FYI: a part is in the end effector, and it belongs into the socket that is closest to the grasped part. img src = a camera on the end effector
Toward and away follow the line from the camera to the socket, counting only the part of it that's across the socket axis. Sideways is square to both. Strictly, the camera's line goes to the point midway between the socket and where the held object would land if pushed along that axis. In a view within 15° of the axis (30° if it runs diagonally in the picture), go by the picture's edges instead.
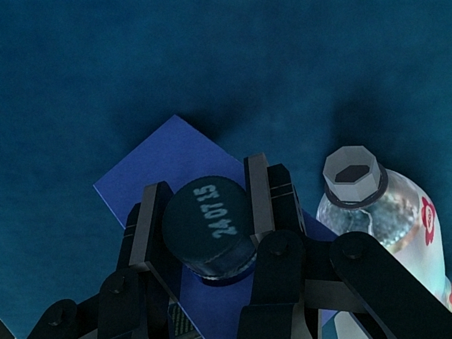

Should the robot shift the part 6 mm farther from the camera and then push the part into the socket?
No. Tilt the part's rear end 15° farther from the camera, pivoting on its leading end. Then make that move, and slide it straight in.

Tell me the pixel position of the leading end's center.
(221, 235)

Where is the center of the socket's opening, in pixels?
(228, 244)

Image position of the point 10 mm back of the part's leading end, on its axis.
(212, 224)

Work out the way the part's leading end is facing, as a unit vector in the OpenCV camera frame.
[0.30, 0.47, 0.83]

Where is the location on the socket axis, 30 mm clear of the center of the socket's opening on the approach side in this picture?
(190, 198)

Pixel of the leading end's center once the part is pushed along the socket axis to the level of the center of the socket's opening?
(237, 254)

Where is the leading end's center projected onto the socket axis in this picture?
(212, 225)

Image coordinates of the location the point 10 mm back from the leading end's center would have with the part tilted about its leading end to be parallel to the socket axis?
(208, 219)
